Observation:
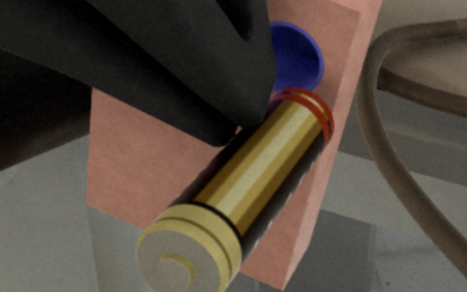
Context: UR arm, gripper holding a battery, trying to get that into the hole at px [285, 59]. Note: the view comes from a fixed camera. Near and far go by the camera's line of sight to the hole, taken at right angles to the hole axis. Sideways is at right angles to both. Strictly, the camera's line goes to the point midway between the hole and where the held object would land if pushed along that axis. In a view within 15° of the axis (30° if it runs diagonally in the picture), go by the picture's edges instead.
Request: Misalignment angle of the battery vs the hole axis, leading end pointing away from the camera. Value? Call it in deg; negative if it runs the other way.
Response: 4.8
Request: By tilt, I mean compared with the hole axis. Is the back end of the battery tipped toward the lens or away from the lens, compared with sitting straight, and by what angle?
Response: Toward the lens, 4.8°
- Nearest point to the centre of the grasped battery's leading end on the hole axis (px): (258, 89)
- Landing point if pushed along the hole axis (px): (324, 86)
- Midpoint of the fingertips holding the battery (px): (247, 111)
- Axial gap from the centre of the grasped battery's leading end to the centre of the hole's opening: 13.2 mm
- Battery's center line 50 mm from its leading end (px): (173, 274)
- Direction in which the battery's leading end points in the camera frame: [0.28, -0.43, 0.86]
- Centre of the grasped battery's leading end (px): (301, 119)
